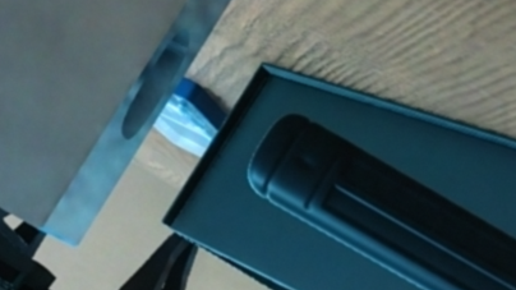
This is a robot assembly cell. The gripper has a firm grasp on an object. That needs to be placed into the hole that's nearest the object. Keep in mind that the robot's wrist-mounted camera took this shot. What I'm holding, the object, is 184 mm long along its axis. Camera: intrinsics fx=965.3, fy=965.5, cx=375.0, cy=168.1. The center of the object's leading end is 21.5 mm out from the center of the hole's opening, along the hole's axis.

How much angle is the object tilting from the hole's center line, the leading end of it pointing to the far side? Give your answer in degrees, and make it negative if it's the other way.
7.8
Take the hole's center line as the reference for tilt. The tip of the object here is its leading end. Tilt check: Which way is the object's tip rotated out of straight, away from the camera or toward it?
The tip is rotated 7.8° away from the camera.
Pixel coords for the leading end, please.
(262, 144)
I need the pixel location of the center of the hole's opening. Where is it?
(156, 84)
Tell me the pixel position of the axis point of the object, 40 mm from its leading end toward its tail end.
(458, 257)
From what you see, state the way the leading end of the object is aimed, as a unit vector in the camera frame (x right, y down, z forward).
[-0.86, -0.49, 0.12]
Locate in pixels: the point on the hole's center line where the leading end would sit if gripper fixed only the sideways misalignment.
(262, 144)
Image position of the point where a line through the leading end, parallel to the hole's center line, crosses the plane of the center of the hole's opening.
(157, 84)
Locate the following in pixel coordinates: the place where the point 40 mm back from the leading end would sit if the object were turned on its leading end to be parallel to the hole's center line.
(458, 254)
